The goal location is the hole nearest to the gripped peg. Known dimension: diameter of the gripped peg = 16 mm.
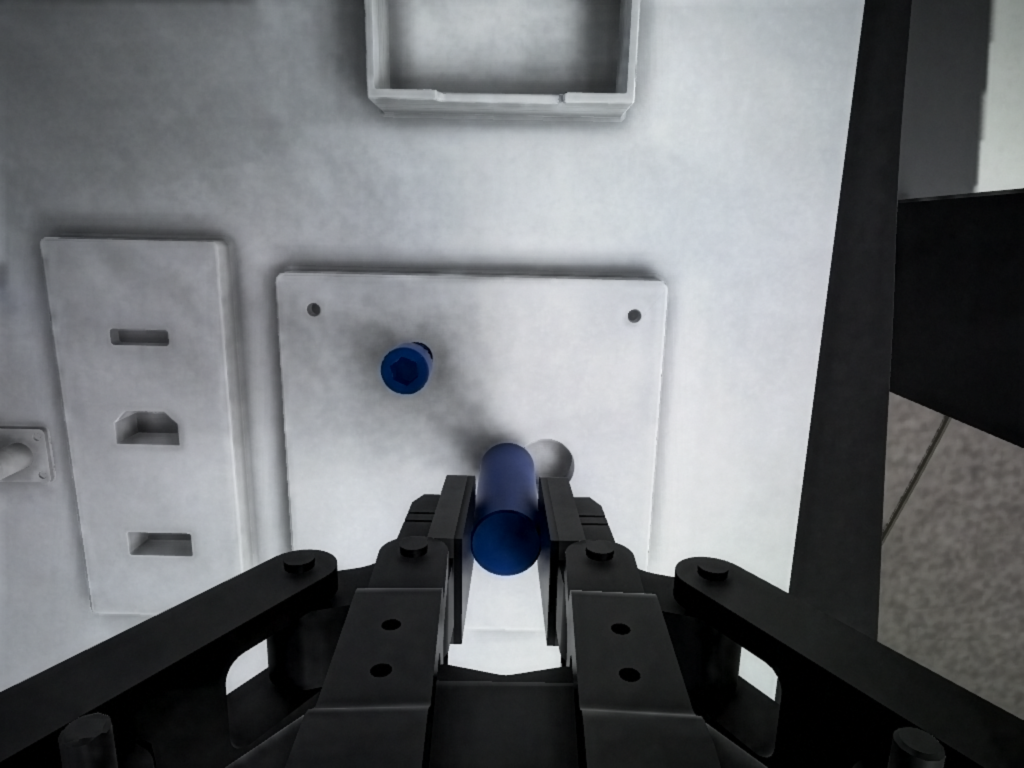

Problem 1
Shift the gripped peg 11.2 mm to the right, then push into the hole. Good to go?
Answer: Yes. It's already straight, so go ahead.
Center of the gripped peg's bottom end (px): (507, 468)
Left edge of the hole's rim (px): (515, 467)
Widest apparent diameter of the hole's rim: 58 px
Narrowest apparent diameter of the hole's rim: 54 px
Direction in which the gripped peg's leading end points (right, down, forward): [0.00, -0.22, 0.98]
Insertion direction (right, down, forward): [0.01, -0.22, 0.97]
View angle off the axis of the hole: 20.4°
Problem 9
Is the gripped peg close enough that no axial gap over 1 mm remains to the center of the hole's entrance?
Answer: Yes
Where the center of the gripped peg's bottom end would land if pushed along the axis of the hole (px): (507, 467)
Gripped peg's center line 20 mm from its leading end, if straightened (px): (505, 494)
